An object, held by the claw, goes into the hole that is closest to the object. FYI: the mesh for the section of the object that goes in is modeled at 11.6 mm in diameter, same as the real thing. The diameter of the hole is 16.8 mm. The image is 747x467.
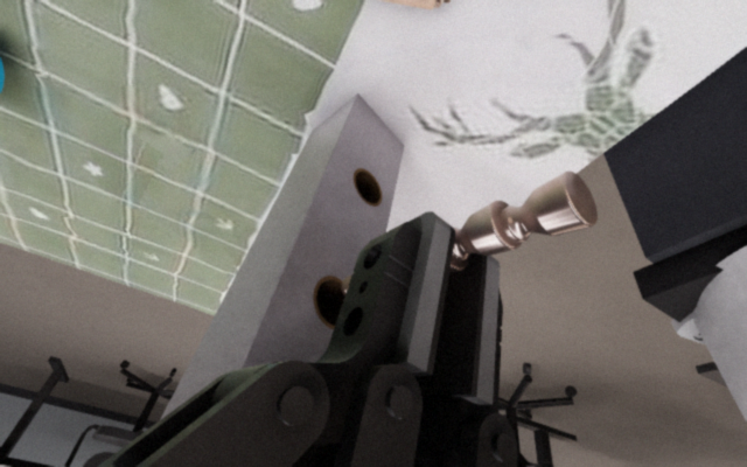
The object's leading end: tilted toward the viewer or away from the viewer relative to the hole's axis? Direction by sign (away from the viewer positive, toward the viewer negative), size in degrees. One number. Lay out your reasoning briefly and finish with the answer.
If it were straight, the object would be seen about 48° from end-on
It's seen about 36° from end-on
Its tail end leans 48 - 36 = 12° toward the viewer, so its leading end points away from the viewer
Final answer: +12

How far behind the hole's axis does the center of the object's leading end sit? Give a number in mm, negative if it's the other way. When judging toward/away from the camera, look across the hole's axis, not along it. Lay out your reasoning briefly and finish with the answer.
Leading end at x=350, y=288, hole at x=334, y=302
Gap along the axis ≈ 9.5 mm
Pushed straight in, it lands at x=331, y=295
Its miss has a component of 0.5 px toward the viewer
Scale that way ≈ 1.98 px/mm
Offset = 0.5 / 1.98 = 0.3 mm
Final answer: -0.3
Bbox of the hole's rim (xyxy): [316, 279, 351, 325]
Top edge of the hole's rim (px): x=326, y=280
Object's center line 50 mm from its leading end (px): x=461, y=243
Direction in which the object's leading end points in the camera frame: [-0.60, 0.33, 0.73]
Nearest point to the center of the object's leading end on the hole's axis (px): x=353, y=295
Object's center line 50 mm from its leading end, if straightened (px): x=480, y=237
